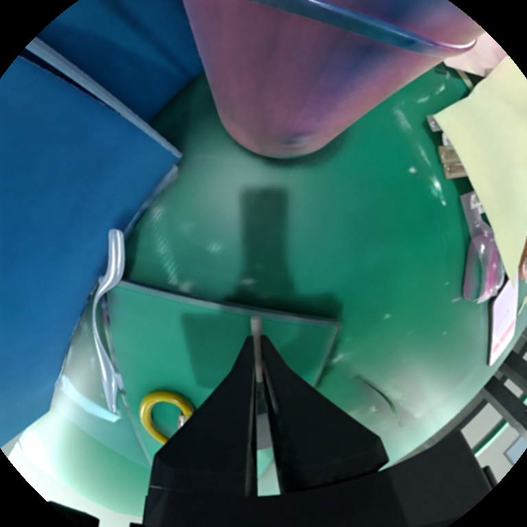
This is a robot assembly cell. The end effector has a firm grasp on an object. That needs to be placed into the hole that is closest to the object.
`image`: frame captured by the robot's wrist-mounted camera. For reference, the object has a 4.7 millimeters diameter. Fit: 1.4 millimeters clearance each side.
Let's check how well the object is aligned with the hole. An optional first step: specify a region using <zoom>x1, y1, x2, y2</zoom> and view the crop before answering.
<zoom>210, 320, 310, 420</zoom>
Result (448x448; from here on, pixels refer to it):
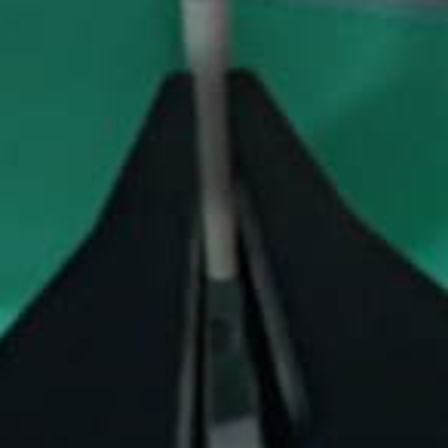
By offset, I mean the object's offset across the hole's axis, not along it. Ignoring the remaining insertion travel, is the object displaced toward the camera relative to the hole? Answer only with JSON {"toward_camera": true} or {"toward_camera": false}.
{"toward_camera": false}
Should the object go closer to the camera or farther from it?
Closer
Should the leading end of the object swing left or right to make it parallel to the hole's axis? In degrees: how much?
Left, 1 degree
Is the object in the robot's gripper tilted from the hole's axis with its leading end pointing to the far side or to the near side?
Near side
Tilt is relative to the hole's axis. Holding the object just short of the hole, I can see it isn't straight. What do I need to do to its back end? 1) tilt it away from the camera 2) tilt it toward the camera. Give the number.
2
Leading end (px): [220, 267]
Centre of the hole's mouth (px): [205, 336]
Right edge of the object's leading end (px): [240, 266]
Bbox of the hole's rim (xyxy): [174, 315, 236, 359]
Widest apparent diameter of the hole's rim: 62 px
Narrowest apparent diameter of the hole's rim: 44 px
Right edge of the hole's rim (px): [236, 335]
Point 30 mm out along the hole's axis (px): [197, 156]
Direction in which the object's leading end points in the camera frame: [0.03, 0.98, 0.19]
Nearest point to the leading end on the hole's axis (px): [203, 282]
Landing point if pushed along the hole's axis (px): [222, 321]
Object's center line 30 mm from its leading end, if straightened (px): [215, 65]
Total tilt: 4 degrees
